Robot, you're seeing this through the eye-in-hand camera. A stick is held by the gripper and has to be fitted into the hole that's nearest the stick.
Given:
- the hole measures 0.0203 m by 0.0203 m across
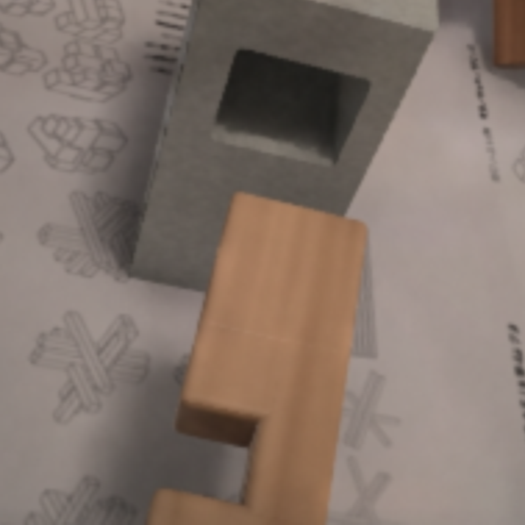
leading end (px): [289, 242]
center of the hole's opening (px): [288, 111]
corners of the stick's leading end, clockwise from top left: [233, 186], [370, 219], [340, 293], [215, 263]
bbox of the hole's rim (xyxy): [208, 46, 373, 168]
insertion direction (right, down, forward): [0.03, -0.72, 0.69]
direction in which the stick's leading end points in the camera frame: [0.12, -0.72, 0.68]
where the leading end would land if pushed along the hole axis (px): [300, 133]
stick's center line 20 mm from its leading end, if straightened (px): [277, 370]
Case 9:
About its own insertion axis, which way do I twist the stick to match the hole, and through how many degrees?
Clockwise, through 4 degrees.
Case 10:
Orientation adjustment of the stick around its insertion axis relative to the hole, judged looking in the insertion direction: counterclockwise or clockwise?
clockwise
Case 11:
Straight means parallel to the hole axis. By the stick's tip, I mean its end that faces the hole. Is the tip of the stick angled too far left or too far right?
Too far right
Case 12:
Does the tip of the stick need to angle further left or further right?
Further left
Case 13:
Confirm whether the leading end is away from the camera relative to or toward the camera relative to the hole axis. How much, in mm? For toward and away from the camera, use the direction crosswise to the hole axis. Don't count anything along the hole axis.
away, 5 mm
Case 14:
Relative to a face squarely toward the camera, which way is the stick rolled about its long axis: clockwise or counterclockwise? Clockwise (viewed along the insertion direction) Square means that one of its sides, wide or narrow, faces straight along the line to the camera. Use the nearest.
clockwise
